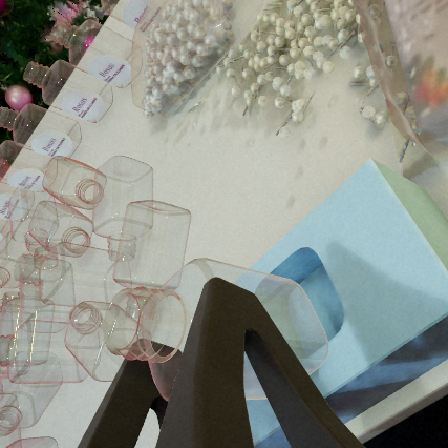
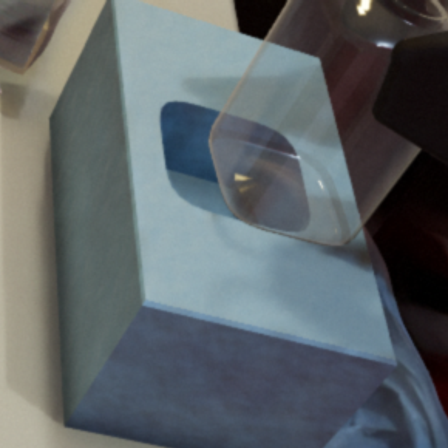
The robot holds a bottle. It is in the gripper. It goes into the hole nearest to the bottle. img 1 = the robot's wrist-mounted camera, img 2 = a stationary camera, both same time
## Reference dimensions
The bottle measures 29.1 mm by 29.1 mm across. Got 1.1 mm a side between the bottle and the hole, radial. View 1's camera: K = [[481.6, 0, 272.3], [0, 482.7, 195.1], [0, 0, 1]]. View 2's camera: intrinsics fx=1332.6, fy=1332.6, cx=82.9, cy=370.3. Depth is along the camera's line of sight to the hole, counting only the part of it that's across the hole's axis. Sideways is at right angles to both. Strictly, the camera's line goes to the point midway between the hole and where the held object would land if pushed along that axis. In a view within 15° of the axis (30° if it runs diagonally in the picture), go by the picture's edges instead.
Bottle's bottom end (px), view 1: (285, 338)
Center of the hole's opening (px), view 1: (294, 306)
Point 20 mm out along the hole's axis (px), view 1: (249, 299)
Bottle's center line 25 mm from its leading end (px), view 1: (229, 332)
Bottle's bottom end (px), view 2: (274, 193)
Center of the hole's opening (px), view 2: (234, 165)
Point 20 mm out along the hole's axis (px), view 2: (284, 89)
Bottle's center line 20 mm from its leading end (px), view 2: (327, 114)
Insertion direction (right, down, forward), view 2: [-0.37, 0.60, 0.71]
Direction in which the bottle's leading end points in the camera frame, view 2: [-0.39, 0.64, 0.66]
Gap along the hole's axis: 1.3 mm
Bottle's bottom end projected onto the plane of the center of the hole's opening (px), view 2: (271, 198)
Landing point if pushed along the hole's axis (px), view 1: (288, 338)

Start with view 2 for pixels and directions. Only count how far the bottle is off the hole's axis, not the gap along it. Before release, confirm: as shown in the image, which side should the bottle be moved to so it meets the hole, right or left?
Left

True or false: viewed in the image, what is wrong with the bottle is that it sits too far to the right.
True

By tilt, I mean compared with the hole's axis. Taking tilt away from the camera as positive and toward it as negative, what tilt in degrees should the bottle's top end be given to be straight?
-4°

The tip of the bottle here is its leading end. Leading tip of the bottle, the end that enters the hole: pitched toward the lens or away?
Toward the lens

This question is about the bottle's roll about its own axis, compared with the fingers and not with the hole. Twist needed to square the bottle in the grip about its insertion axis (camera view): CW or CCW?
CW

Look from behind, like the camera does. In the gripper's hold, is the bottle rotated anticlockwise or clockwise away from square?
It's rotated anticlockwise by 3 degrees.

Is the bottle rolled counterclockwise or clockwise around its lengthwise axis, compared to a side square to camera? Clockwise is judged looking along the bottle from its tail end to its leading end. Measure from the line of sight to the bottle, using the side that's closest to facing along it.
Counterclockwise

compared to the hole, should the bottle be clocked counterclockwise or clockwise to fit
clockwise

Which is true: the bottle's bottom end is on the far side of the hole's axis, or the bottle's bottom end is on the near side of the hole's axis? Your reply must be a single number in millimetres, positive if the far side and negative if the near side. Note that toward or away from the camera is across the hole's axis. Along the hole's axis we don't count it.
-2.5

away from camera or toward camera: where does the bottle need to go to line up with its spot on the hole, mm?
away from camera, 2.5 mm

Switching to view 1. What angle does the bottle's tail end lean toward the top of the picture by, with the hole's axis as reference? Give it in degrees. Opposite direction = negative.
1
